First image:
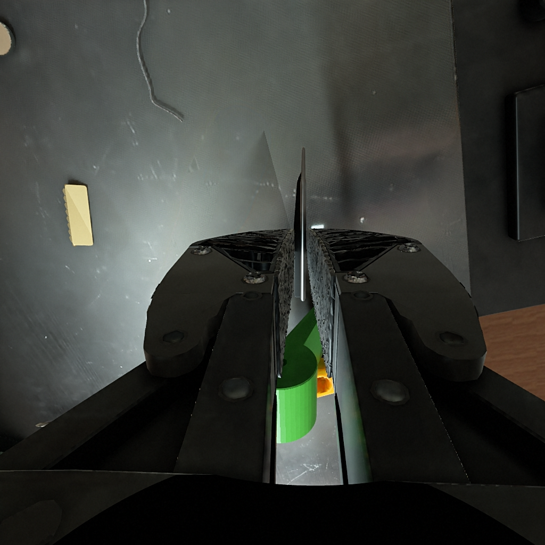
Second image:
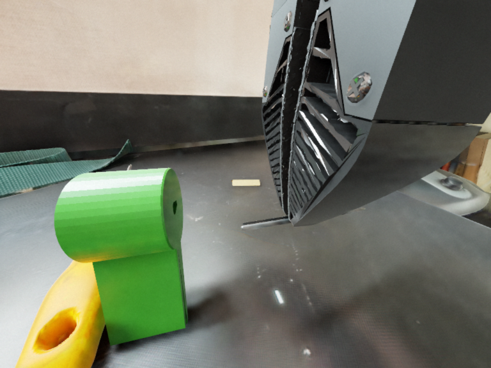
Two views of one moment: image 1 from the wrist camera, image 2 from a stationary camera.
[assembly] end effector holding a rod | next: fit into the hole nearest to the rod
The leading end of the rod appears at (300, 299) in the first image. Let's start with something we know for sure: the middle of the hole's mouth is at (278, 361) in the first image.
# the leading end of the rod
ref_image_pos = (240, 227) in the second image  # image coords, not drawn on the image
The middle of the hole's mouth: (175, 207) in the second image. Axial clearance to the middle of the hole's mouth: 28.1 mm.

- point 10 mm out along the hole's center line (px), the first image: (277, 343)
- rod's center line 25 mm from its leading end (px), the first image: (300, 247)
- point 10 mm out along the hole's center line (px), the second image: (198, 205)
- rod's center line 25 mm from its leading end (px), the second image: (292, 219)
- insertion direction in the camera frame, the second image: [-0.98, 0.08, -0.19]
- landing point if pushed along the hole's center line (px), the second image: (174, 236)
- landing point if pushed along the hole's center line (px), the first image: (300, 351)

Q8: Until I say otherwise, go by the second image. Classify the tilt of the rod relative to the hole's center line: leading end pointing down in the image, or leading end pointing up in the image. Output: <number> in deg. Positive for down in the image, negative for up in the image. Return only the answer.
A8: +1.3

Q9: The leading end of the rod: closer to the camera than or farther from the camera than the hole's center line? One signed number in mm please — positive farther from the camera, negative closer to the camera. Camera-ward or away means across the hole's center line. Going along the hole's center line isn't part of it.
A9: -3

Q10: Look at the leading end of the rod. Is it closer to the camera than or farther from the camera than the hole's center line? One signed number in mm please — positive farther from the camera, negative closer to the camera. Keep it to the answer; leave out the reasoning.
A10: -3

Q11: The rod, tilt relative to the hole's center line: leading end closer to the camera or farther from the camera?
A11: farther

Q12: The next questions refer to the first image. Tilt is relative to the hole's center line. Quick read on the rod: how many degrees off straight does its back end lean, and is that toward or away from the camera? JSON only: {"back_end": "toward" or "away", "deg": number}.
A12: {"back_end": "toward", "deg": 2.0}

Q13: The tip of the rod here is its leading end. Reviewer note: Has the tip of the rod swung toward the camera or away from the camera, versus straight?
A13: The tip has swung 2.0° away from the camera.
